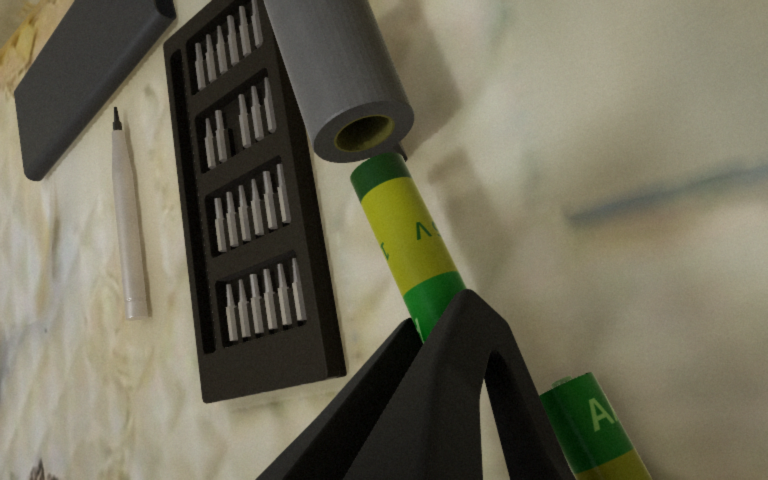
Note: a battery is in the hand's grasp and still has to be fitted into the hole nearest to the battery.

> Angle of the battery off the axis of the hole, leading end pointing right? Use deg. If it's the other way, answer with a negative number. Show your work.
Leading end at (376, 168)
30 mm back along its center line: (427, 277)
If it were straight, that would be at (417, 281)
The difference has a component of 9.9 px right
At about 4.43 px/mm, that's 9.9 / 4.43 = 2.2 mm
Its back end leans asin(2.2 / 30) = 4° that way, so its leading end points left
Answer: -4

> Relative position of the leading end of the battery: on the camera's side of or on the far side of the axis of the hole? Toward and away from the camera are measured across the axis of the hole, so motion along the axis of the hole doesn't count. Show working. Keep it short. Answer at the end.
Leading end at (376, 168), hole at (364, 134)
Gap along the axis ≈ 11.3 mm
Pushed straight in, it lands at (362, 130)
Its miss has a component of 4.7 px towards the camera
Scale that way ≈ 2.01 px/mm
Offset = 4.7 / 2.01 = 2.3 mm
Answer: camera's side

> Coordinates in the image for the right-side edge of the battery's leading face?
(402, 156)

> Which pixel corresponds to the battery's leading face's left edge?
(350, 180)

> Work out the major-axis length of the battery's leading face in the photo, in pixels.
57 px

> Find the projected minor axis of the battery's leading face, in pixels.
26 px

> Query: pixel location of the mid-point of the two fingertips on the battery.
(454, 320)

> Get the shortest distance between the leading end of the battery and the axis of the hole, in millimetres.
2.3 mm
